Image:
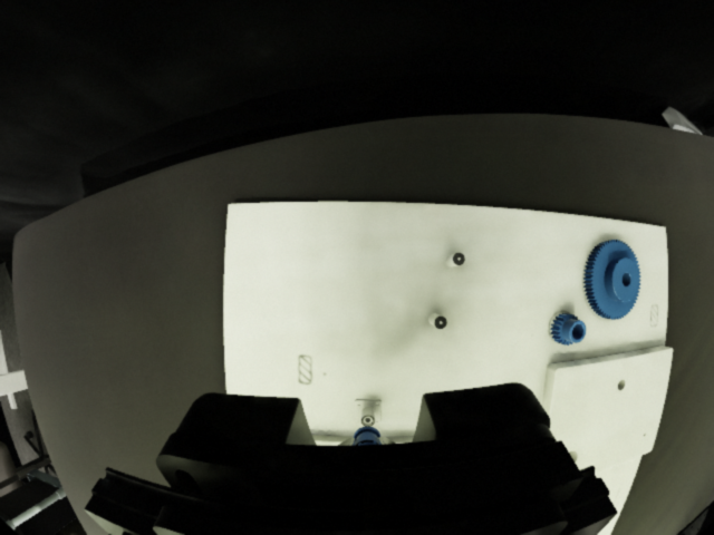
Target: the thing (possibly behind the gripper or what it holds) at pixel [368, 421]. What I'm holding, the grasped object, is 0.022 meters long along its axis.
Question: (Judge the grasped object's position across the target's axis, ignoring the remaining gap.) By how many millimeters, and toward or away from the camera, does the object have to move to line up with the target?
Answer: 4.8 mm away from the camera.
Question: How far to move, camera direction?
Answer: 4.8 mm away from the camera.
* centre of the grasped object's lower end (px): [367, 437]
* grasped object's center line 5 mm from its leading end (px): [367, 441]
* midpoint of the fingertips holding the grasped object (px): [365, 443]
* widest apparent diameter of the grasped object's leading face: 28 px
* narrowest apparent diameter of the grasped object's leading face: 23 px
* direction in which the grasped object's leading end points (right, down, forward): [0.01, 0.04, 1.00]
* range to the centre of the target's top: 20.6 cm
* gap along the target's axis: 31.4 mm
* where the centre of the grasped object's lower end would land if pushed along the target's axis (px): [367, 414]
